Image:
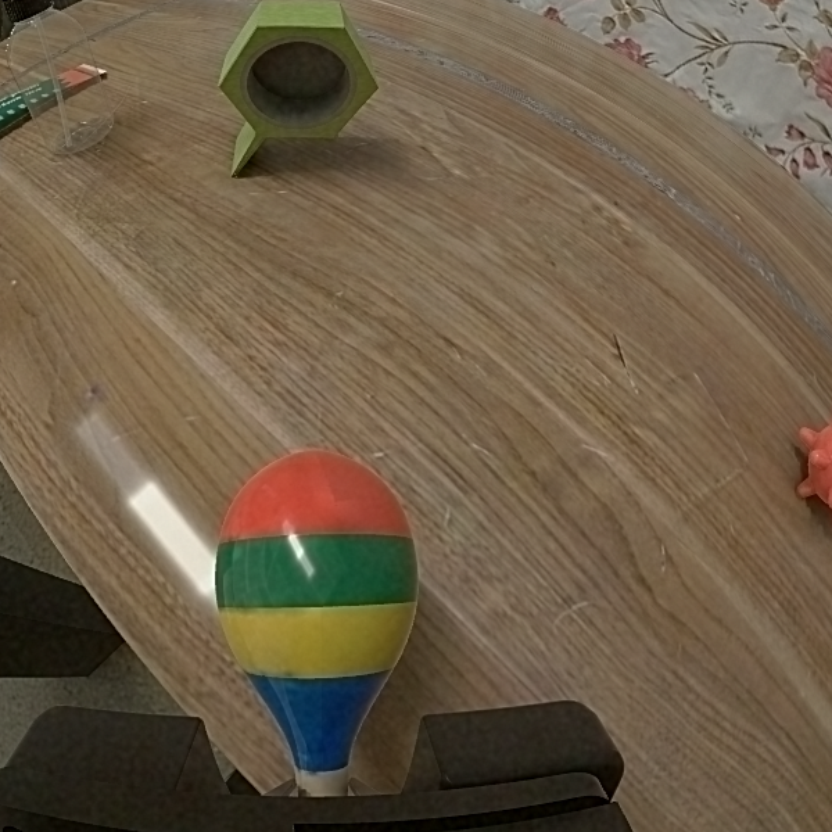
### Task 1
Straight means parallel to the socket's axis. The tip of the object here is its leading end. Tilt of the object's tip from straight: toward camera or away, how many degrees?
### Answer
Toward, 7.2°
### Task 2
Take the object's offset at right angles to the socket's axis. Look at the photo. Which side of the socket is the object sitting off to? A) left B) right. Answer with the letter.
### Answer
B
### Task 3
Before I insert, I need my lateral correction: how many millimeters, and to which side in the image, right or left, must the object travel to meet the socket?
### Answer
3.3 mm, left
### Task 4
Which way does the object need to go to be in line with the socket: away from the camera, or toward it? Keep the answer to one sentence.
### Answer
It needs to go away from the camera.
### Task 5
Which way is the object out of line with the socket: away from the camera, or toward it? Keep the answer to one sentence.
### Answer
It is out of line toward the camera.
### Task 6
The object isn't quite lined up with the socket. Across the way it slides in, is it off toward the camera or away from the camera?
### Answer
toward
